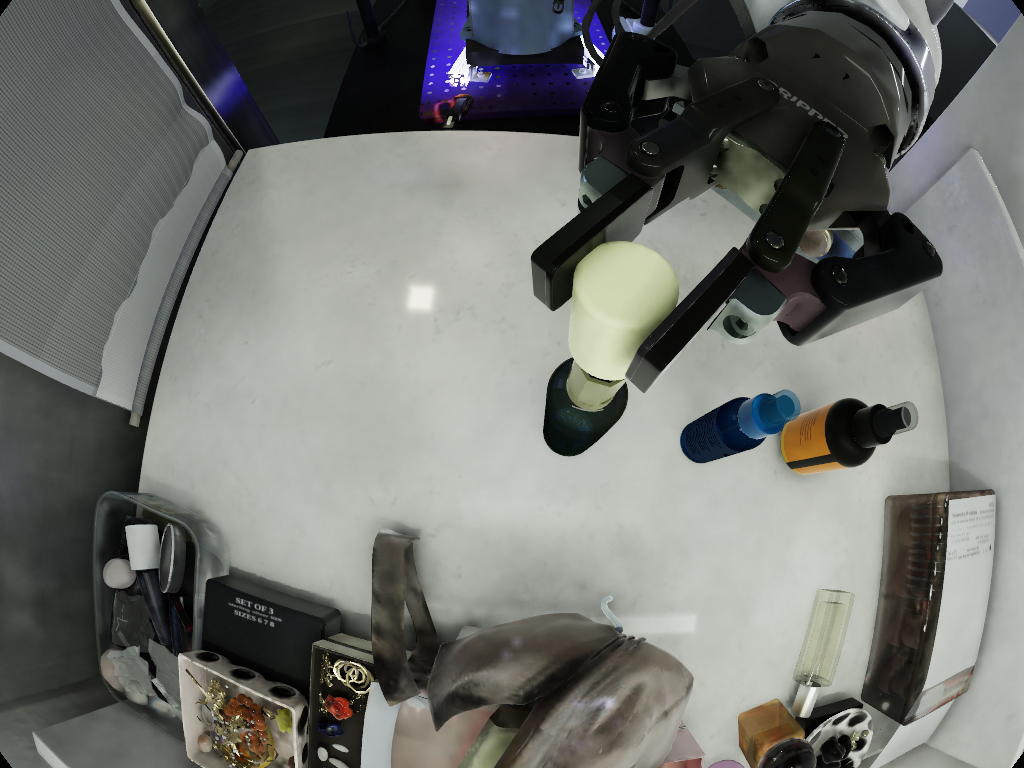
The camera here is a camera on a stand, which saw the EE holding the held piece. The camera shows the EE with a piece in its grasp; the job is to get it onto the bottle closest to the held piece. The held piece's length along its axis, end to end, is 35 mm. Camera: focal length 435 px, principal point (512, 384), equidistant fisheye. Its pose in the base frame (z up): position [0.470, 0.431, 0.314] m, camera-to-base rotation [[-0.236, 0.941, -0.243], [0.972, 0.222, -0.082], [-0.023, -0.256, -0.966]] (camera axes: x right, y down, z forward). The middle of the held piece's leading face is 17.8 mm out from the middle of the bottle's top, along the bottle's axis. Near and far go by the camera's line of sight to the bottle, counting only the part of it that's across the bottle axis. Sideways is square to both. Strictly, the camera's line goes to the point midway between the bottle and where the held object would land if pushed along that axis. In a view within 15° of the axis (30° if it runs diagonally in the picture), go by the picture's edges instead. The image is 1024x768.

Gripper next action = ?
Tilt the piece's top 4 degrees right and 3 degrees toward the camera, pivoting on its lower end. Shift the piece 1.0 mm right and 2.4 mm away from the camera. Then push it straight on.
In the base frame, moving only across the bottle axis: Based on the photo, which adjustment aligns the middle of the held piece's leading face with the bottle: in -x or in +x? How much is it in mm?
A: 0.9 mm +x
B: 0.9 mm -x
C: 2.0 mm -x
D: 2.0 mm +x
C
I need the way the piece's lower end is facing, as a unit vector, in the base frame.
[0.07, 0.04, -1.00]
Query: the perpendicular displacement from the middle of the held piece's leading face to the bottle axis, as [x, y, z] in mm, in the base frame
[-2.0, 1.7, 0.0]
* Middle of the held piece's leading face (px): (609, 343)
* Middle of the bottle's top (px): (605, 357)
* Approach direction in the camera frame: [0.02, 0.26, 0.97]
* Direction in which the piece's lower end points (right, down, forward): [0.05, 0.33, 0.94]
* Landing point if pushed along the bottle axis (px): (599, 361)
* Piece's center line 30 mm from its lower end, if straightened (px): (633, 299)
